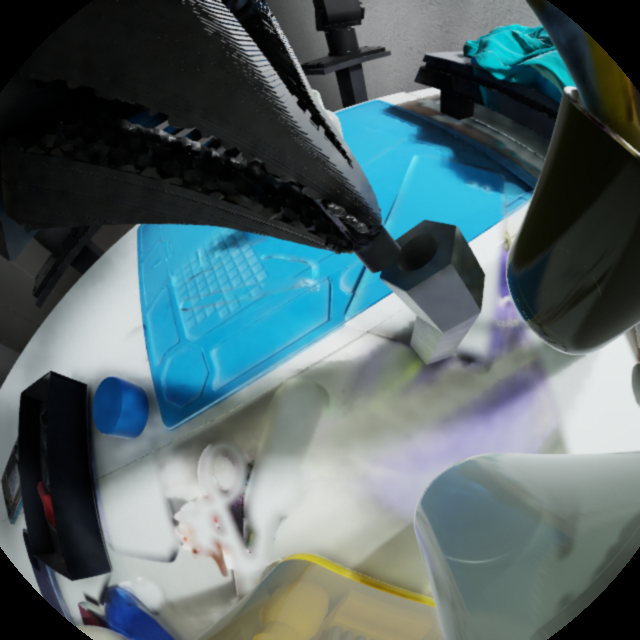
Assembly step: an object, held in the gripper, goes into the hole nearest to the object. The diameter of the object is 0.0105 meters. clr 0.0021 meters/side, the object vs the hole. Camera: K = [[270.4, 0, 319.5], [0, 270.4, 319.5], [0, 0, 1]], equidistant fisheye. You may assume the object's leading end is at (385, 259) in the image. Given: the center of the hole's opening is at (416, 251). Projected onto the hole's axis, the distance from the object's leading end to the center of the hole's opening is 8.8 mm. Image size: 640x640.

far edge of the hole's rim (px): (407, 242)
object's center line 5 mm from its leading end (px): (373, 245)
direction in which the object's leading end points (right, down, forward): [0.68, 0.62, 0.39]
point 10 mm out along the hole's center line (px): (398, 229)
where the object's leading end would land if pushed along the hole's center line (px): (402, 278)
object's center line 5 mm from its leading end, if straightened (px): (373, 247)

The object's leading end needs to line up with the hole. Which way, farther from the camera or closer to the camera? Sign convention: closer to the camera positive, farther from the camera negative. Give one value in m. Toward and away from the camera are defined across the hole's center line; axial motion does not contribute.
-0.0050

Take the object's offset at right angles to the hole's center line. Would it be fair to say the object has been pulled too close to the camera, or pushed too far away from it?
pulled

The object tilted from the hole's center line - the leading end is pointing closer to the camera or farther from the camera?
closer

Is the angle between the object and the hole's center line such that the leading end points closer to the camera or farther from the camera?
closer
